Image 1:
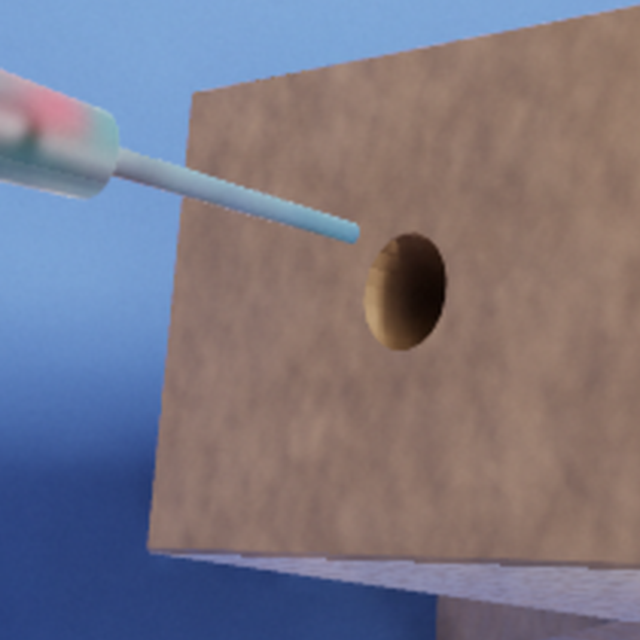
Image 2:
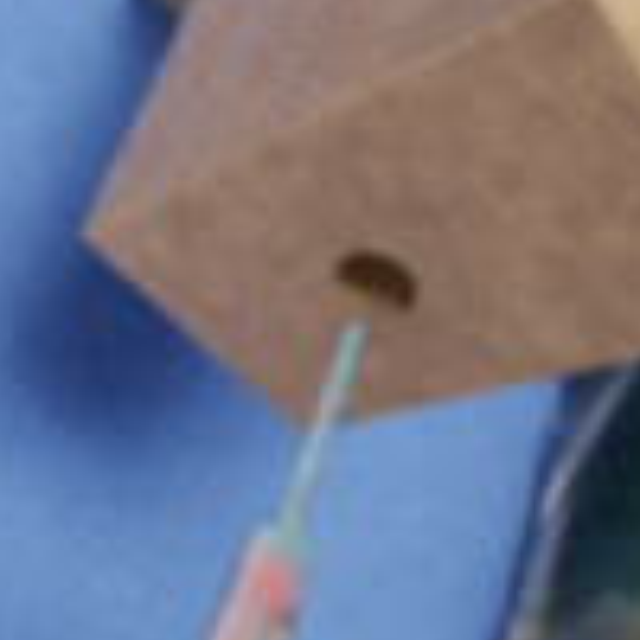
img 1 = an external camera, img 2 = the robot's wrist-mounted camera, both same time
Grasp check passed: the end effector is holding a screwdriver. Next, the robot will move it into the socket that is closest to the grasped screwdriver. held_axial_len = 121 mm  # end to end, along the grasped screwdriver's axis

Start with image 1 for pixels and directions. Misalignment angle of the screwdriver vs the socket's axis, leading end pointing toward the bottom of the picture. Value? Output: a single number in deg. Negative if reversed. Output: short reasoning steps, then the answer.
Leading end at [352, 233]
20 mm back along its center line: [80, 151]
If it were straight, that would be at [77, 155]
The difference has a component of 4.7 px toward the top of the picture
At about 19.69 px/mm, that's 4.7 / 19.69 = 0.2 mm
Its tail end leans asin(0.2 / 20) = 1° that way, so its leading end points toward the bottom of the picture
Answer: 1
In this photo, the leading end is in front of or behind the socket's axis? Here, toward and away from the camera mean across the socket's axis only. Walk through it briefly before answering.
Image 1: leading end at [352, 233], socket at [405, 291]
Image 2: leading end at [357, 328], socket at [376, 282]
Let g be the gap along the axis, d the offset away from image 1's camera, and s the offset downward in image 1
s ≈ -2.4 mm
In image 1 it looks 3.7 mm out along the axis: 0.7 g + 0.71 d + 0.01 s = 3.7
In image 2 it looks -0.2 mm across the axis (right is positive): -0.82 d + 0.57 s = -0.2
Solving: g = 6.8 mm, d = -1.4 mm
Answer: in front
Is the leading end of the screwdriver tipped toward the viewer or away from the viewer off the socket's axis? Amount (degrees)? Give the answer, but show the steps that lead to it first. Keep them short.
If it were straight, the screwdriver would be seen about 46° from end-on
It's seen about 46° from end-on
Its tail end leans 46 - 46 = 0°
Answer: 0 deg
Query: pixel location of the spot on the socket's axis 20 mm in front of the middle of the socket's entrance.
[148, 223]
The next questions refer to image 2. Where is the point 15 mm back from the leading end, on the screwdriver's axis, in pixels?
[298, 494]
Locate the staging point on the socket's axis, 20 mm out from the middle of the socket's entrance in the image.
[301, 493]
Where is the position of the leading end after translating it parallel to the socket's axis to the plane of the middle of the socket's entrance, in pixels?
[382, 259]
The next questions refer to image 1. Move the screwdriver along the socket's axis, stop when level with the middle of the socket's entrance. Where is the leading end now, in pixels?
[433, 256]
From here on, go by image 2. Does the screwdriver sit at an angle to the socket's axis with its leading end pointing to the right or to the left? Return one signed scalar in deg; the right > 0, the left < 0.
0
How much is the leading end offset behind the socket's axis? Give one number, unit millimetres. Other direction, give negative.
-2.8
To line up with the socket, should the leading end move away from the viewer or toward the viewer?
away
